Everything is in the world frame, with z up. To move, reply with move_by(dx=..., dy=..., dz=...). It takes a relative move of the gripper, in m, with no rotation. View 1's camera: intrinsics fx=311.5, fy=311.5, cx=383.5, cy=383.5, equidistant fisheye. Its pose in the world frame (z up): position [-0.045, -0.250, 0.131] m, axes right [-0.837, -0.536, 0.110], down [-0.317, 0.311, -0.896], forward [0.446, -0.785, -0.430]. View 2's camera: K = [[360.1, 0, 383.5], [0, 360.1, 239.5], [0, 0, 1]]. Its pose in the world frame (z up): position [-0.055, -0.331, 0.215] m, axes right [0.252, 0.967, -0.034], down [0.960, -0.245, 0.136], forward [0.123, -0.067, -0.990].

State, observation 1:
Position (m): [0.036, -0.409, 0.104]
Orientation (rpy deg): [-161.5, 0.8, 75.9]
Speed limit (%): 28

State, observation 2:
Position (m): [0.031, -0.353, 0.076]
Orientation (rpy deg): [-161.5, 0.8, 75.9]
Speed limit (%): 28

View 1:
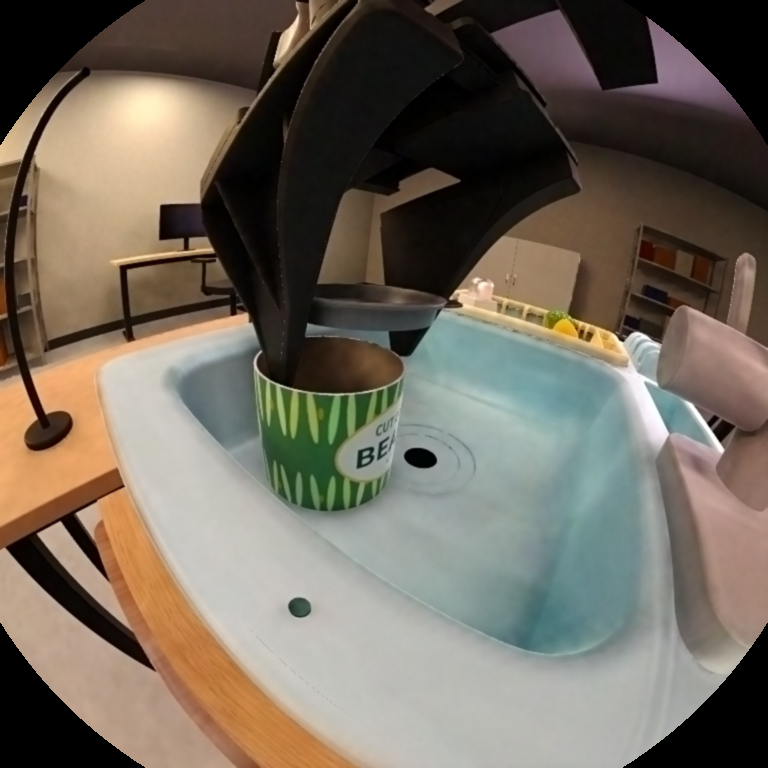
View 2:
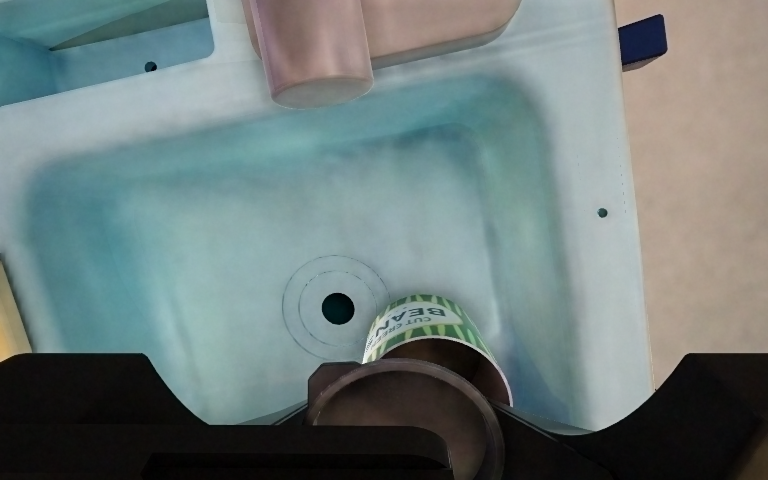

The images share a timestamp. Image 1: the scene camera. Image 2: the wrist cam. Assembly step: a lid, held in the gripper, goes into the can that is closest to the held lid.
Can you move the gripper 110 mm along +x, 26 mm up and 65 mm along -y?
move_by(dx=0.110, dy=-0.065, dz=0.026)

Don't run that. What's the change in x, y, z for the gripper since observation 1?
[-0.005, 0.056, -0.028]

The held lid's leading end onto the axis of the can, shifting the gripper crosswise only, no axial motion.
move_by(dx=0.005, dy=0.012, dz=0.000)
